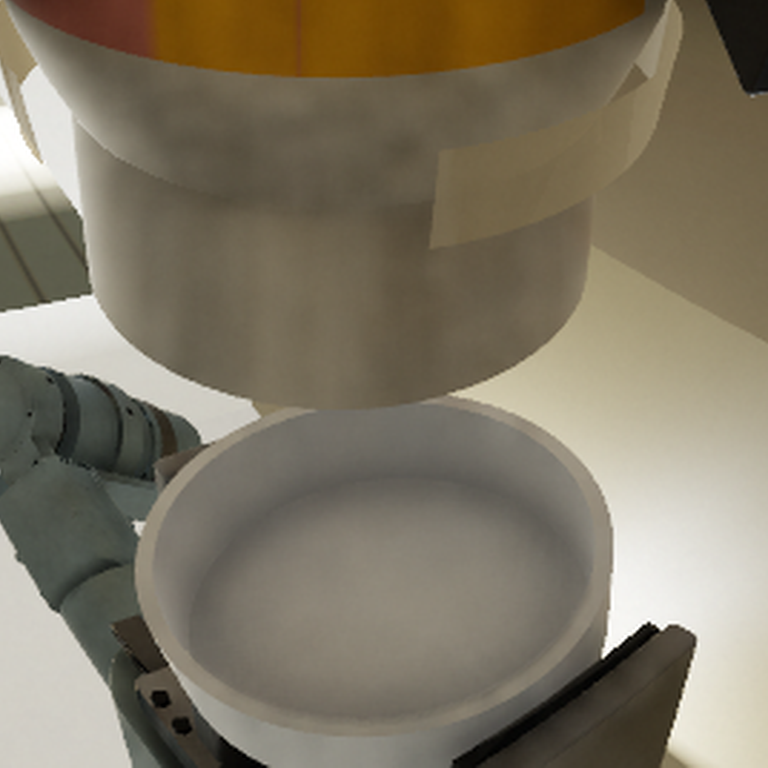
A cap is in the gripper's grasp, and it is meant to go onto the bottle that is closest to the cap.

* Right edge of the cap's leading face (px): (609, 510)
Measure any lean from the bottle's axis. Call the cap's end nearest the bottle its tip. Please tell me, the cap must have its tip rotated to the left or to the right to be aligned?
To the right.
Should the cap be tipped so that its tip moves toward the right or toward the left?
Its tip should move toward the right.
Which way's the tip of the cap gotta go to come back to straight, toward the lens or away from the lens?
Away
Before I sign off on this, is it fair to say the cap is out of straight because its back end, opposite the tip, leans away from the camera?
Yes
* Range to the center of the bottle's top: 9.4 cm
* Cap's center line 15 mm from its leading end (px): (385, 603)
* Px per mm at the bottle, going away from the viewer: 5.5
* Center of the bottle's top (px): (338, 251)
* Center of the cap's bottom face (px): (370, 543)
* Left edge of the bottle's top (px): (94, 238)
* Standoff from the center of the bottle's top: 40.4 mm
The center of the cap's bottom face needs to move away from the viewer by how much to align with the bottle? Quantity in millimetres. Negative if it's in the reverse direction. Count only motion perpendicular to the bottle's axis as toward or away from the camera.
+4.2
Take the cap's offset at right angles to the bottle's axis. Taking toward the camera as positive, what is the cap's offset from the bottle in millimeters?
4.2 mm
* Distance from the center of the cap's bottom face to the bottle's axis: 5.1 mm
